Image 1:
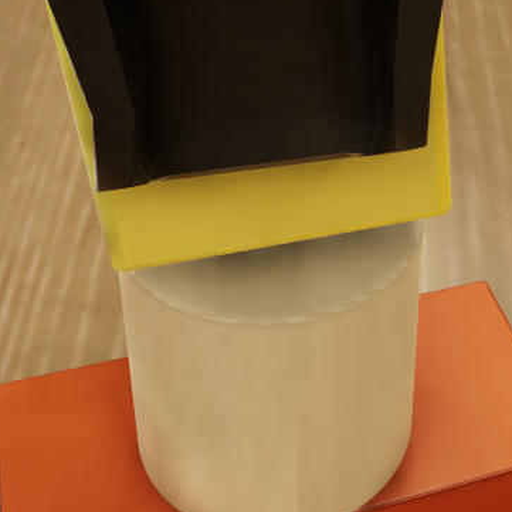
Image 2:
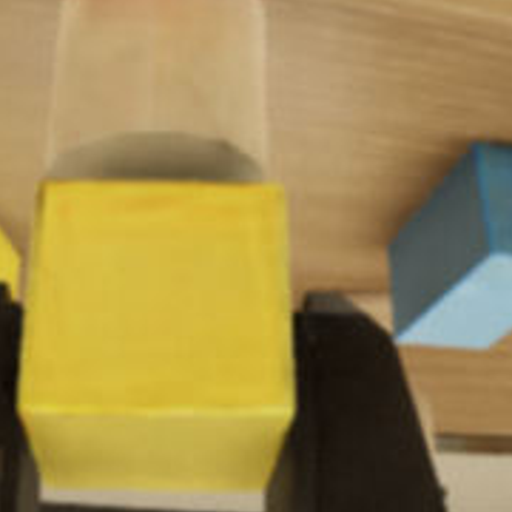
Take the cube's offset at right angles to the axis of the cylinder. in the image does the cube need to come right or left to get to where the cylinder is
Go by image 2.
left
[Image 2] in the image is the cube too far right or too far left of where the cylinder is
too far right
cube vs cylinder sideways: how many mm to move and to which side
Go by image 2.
0.7 mm, left
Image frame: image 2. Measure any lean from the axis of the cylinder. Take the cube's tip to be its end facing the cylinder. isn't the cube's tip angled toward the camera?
no
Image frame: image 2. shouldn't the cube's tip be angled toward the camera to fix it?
yes
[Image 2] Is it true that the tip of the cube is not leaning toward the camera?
Yes
